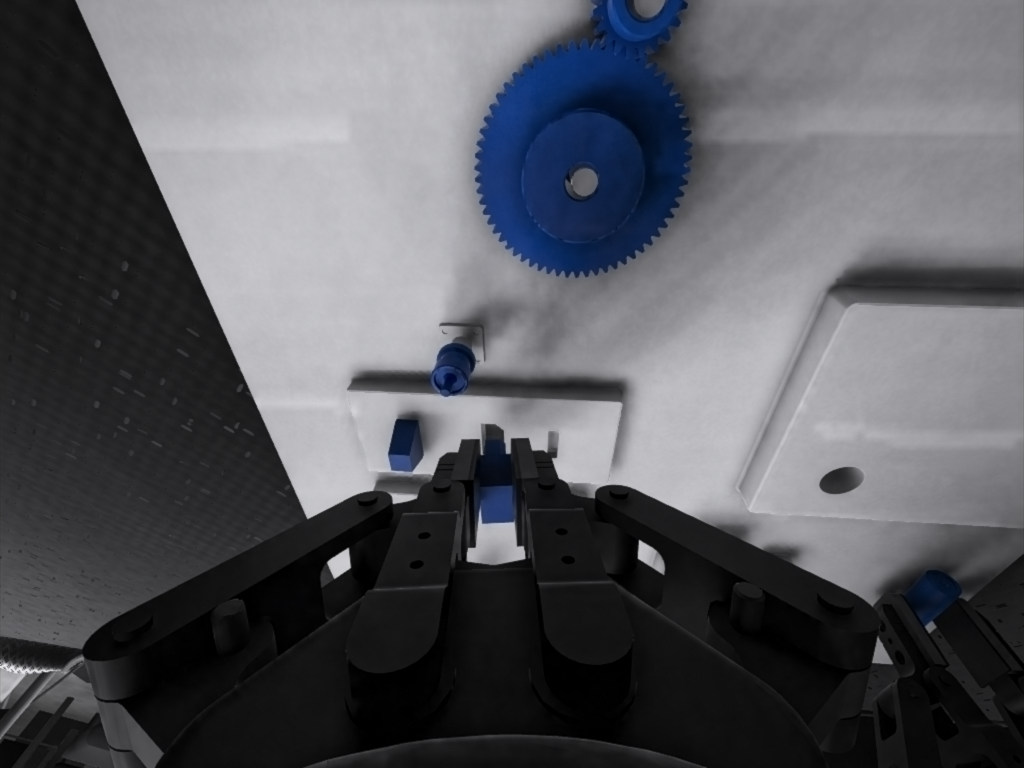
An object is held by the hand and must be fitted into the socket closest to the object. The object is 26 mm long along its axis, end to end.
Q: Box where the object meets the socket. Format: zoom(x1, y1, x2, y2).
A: zoom(370, 350, 550, 530)
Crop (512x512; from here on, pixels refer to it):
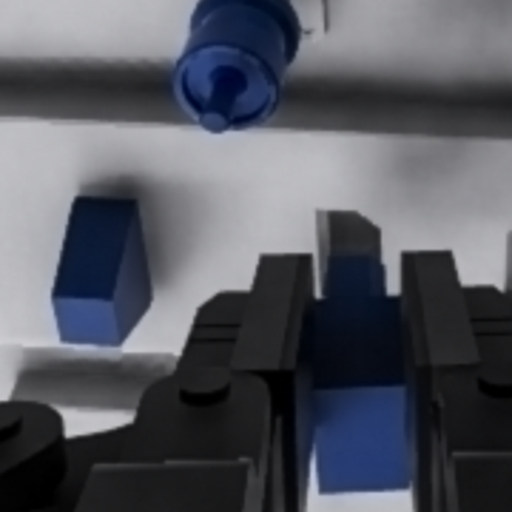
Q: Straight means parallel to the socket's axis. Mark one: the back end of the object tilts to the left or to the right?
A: right
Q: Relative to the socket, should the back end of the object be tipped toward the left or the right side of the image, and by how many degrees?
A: Toward the left side, 7 degrees
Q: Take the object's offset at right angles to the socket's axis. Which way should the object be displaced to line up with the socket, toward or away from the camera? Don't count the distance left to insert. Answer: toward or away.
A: away
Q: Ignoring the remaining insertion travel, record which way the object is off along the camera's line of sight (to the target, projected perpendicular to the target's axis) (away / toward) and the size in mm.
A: Toward, 5.8 mm
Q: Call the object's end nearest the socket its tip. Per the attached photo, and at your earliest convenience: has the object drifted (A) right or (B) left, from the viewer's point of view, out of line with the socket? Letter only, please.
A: A
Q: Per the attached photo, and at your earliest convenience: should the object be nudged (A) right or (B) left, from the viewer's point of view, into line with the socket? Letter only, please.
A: B
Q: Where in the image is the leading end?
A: (359, 297)
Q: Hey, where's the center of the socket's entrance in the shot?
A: (348, 257)
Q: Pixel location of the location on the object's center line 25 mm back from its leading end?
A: (361, 437)
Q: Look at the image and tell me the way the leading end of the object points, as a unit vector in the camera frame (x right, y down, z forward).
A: [-0.04, -0.59, 0.81]
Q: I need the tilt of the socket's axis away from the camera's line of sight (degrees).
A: 44 degrees
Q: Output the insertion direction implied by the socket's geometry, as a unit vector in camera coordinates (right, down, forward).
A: [0.08, -0.58, 0.81]
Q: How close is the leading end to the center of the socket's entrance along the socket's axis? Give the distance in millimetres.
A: 14.0 mm
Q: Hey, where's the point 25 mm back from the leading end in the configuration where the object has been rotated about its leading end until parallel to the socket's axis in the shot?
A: (337, 435)
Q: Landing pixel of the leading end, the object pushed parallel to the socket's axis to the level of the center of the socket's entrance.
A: (368, 232)
